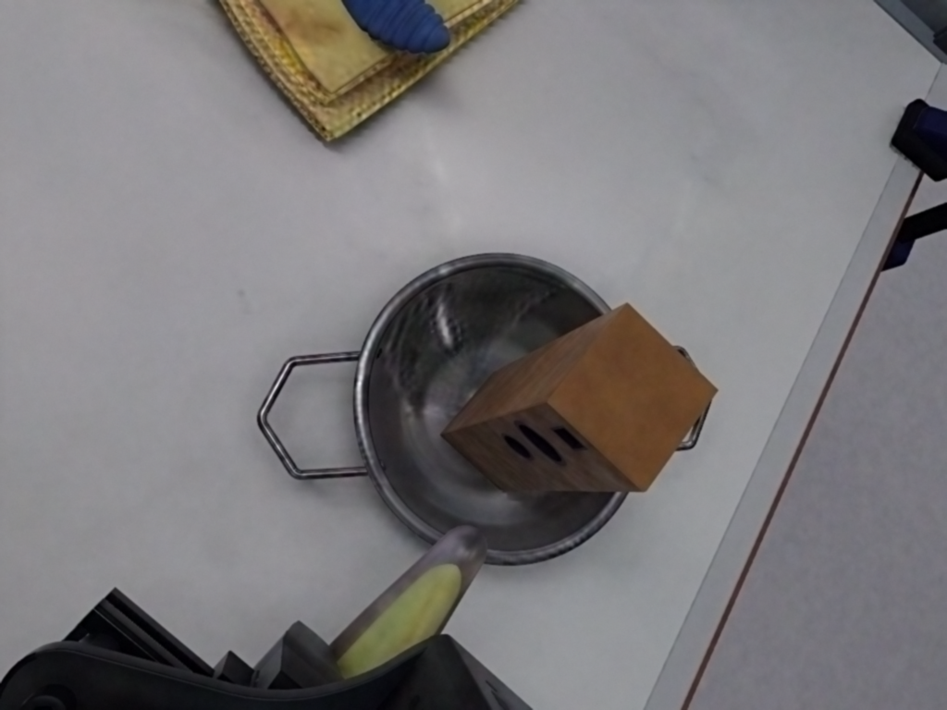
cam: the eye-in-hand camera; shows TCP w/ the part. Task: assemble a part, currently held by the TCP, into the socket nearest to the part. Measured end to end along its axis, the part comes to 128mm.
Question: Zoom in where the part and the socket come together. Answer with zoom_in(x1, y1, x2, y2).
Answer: zoom_in(310, 360, 660, 710)
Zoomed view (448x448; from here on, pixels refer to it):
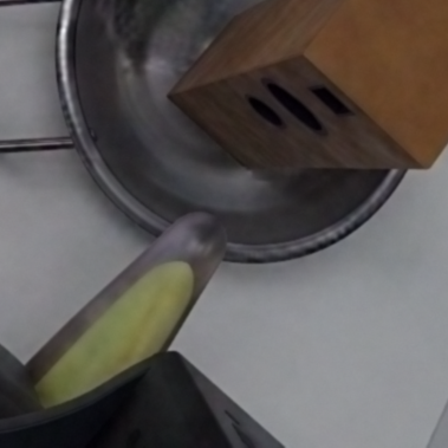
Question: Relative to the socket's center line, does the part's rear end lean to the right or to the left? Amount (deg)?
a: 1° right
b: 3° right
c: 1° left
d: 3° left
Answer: d
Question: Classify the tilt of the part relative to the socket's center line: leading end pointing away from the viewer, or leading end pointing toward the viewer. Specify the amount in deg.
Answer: 4° toward
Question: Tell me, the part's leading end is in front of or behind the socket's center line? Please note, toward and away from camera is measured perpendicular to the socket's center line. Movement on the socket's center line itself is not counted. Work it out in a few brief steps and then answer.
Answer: Leading end at [218, 218], socket at [294, 106]
Gap along the axis ≈ 25.9 mm
Pushed straight in, it lands at [304, 109]
Its miss has a component of 4.5 px toward the viewer
Scale that way ≈ 1.49 px/mm
Offset = 4.5 / 1.49 = 3.0 mm
Answer: in front
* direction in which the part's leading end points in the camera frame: [0.67, -0.70, 0.24]
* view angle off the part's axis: 86°
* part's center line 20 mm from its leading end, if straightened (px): [145, 310]
